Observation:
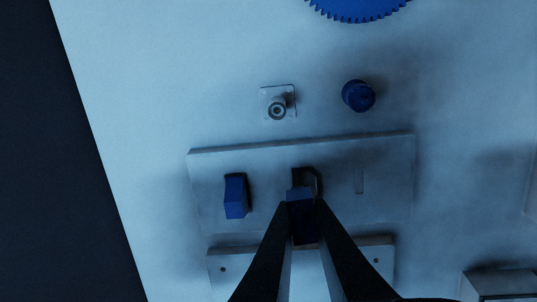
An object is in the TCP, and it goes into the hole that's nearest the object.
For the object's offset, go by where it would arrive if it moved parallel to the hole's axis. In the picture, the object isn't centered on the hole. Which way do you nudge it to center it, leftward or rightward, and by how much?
Rightward, 4.4 mm

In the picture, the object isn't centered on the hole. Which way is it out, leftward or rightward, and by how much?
Leftward, 4.4 mm

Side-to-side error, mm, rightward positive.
-4.4 mm

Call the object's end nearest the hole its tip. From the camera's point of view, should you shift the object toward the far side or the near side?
The near side

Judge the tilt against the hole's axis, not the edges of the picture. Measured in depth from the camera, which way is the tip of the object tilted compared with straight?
Away from the camera

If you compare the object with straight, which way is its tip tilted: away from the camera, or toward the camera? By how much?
Away from the camera, 11 degrees

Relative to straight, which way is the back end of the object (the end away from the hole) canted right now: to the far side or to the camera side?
Camera side
